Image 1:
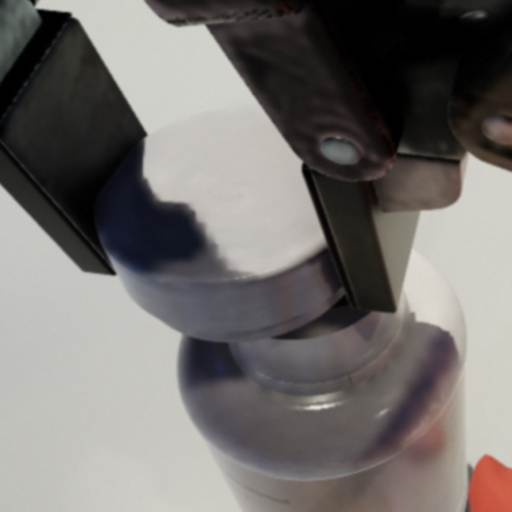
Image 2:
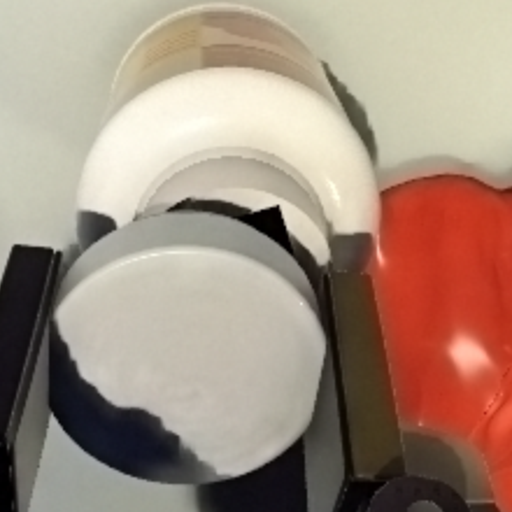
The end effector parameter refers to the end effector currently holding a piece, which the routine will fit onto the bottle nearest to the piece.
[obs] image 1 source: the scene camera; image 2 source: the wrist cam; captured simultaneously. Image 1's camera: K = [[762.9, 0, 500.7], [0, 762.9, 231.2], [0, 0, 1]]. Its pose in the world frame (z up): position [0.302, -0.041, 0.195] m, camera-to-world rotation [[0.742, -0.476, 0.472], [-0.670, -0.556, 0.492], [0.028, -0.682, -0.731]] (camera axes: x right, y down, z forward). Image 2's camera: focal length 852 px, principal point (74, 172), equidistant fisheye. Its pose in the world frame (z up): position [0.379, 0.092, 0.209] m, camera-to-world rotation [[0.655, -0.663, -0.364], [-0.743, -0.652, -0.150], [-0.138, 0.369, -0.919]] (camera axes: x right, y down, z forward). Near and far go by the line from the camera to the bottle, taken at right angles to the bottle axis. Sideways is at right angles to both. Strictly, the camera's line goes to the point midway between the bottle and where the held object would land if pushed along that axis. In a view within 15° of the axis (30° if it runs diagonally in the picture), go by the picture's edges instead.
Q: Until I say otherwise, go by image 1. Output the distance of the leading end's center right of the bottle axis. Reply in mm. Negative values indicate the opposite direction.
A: -8
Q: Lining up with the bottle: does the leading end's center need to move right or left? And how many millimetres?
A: right, 8 mm
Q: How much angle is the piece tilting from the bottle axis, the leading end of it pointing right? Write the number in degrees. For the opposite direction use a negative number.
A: -1
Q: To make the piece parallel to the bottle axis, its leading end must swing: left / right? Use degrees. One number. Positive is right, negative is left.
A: 1
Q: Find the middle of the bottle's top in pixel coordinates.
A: (307, 264)
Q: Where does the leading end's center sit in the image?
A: (254, 252)
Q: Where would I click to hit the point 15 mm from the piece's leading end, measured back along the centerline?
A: (235, 186)
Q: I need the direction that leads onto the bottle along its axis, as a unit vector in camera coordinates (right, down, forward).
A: [-0.03, 0.68, 0.73]
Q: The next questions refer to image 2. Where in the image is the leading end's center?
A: (185, 319)
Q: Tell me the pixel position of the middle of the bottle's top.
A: (232, 282)
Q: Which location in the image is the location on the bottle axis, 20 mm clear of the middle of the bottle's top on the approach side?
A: (235, 353)
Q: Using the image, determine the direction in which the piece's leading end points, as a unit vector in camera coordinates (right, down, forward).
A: [0.13, -0.36, 0.92]
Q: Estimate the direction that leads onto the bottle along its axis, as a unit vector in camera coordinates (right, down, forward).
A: [0.14, -0.37, 0.92]
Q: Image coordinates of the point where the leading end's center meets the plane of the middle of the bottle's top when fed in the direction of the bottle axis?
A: (186, 299)
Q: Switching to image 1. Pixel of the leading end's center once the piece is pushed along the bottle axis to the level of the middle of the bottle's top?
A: (261, 275)
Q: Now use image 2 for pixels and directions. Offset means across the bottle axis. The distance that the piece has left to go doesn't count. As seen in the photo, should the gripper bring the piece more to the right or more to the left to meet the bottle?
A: It should bring it more to the right.
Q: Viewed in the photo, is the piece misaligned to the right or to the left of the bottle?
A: Left
